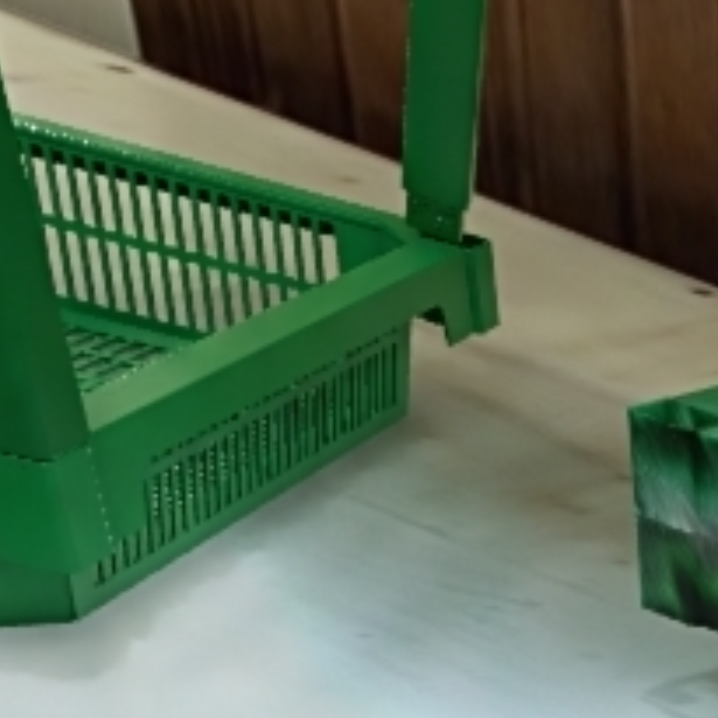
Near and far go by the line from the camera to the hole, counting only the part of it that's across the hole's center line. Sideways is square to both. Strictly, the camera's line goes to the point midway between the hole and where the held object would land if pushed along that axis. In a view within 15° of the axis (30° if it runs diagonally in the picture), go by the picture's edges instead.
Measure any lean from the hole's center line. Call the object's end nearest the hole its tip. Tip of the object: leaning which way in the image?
Left
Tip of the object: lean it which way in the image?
Right
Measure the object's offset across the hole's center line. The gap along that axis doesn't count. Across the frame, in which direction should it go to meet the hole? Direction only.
right
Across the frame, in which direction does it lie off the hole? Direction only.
left
